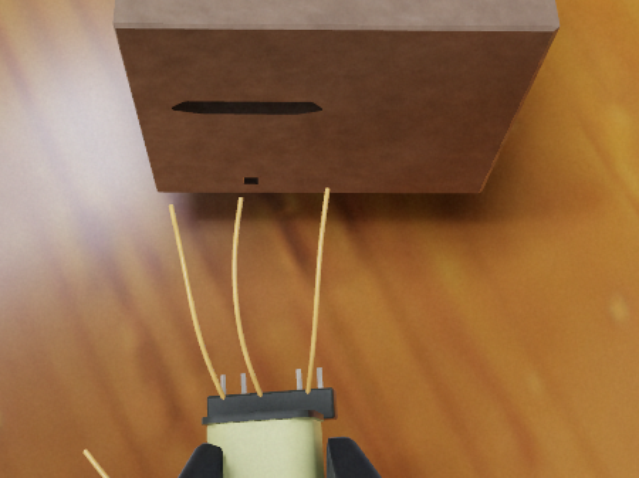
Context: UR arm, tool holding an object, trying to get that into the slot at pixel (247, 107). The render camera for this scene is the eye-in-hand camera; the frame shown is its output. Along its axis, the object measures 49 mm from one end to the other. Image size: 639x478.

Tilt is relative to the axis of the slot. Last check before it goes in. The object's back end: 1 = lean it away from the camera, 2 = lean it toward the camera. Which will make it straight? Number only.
2

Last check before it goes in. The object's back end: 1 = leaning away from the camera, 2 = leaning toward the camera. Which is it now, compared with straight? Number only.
1

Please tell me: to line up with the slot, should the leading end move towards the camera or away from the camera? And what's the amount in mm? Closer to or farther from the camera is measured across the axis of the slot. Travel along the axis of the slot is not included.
9.9 mm away

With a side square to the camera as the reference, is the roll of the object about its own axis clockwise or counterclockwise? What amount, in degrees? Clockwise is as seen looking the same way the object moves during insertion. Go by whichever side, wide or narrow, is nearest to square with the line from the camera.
11 deg counterclockwise

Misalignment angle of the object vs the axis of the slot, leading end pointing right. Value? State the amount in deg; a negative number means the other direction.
-3

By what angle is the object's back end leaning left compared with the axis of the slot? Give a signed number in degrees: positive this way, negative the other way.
-3
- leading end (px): [248, 196]
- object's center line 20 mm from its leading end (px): [254, 342]
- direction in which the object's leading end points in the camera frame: [-0.06, -0.95, 0.30]
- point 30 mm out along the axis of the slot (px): [243, 284]
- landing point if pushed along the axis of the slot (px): [250, 71]
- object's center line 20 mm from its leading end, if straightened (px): [245, 336]
